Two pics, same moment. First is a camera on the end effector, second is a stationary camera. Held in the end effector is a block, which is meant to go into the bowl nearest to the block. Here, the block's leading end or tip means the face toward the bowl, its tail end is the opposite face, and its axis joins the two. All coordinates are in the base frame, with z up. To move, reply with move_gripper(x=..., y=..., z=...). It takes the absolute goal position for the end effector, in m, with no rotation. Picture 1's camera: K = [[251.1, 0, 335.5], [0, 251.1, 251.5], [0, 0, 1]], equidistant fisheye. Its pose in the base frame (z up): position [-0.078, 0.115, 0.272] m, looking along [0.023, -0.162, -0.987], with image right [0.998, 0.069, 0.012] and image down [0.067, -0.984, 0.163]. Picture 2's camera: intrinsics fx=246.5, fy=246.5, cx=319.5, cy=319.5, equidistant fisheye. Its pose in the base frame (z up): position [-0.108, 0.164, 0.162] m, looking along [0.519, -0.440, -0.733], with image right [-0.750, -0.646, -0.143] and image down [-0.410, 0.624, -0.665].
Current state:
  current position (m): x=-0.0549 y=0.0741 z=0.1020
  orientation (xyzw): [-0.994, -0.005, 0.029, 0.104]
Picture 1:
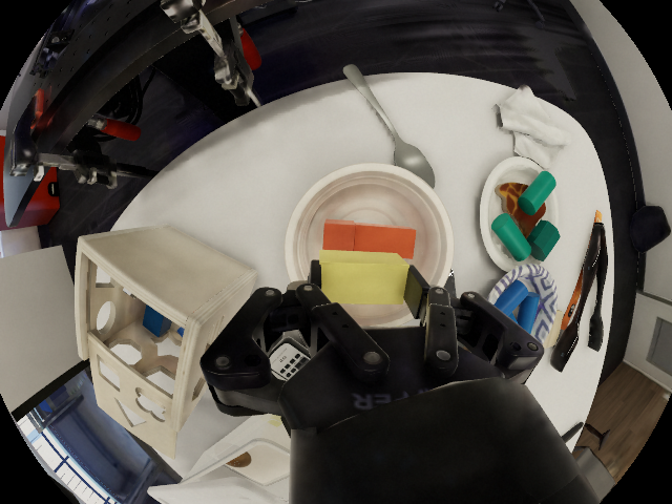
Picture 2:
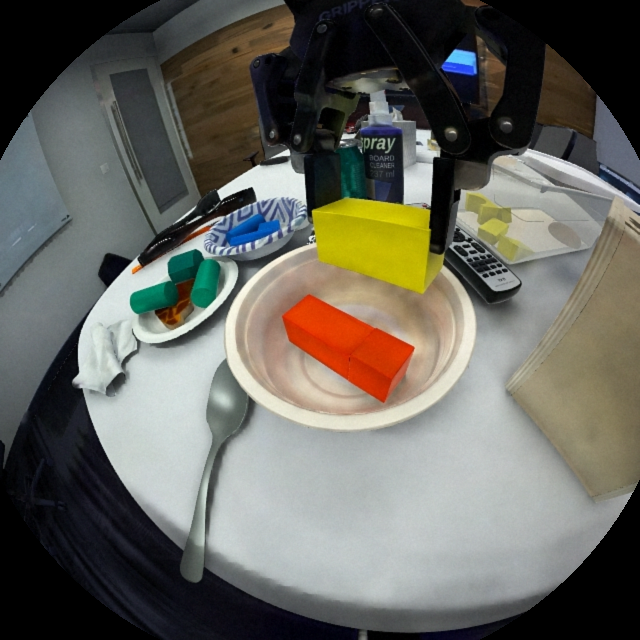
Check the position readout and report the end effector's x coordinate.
-0.0549 m
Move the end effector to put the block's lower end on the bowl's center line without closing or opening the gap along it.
move_gripper(x=-0.0389, y=0.0843, z=0.1020)
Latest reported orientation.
[-0.994, -0.005, 0.029, 0.104]
